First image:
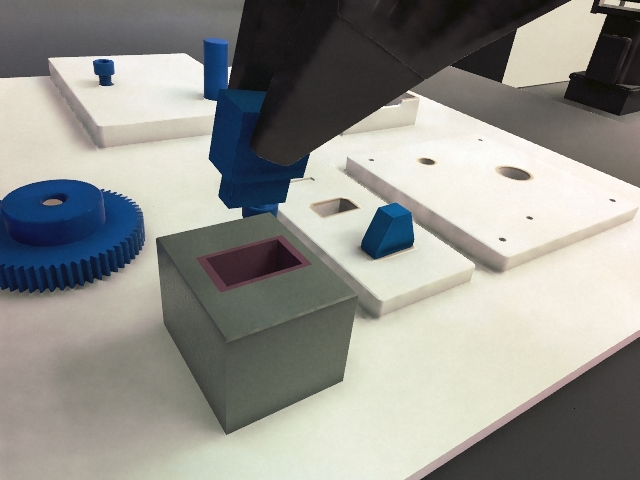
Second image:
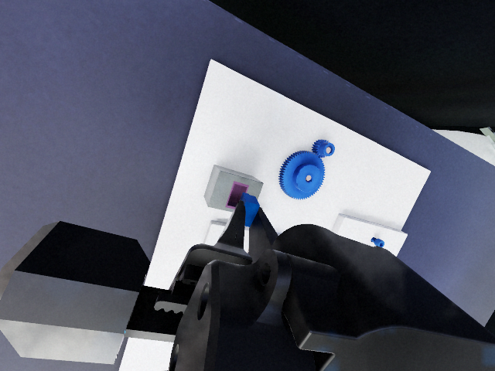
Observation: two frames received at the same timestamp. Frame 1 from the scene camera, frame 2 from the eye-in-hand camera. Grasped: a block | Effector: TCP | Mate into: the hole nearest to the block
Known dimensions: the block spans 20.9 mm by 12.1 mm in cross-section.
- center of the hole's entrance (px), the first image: (254, 261)
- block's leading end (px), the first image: (250, 197)
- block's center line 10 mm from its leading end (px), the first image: (258, 162)
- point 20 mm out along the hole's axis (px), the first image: (256, 197)
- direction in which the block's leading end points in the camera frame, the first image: [-0.27, 0.80, 0.54]
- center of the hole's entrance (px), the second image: (237, 196)
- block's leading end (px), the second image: (243, 201)
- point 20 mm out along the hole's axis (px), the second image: (243, 203)
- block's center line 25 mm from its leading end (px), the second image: (248, 214)
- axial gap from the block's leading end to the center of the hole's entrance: 20.6 mm
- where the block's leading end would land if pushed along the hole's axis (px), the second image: (237, 194)
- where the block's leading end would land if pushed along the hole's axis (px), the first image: (248, 263)
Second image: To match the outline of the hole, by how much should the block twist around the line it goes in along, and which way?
Clockwise, 2°.
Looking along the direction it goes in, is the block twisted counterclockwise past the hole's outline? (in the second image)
Yes.
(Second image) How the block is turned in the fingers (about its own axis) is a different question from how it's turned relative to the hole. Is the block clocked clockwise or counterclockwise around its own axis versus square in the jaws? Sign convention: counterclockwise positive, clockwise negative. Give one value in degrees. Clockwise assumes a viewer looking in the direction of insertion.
5
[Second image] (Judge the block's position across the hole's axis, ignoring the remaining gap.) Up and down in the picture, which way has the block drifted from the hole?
Up
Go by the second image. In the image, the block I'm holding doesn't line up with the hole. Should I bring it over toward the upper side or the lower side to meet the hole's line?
lower
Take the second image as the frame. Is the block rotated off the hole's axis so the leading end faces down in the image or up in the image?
up
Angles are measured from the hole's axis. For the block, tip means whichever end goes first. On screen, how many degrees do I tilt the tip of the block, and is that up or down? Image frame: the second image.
4°, down
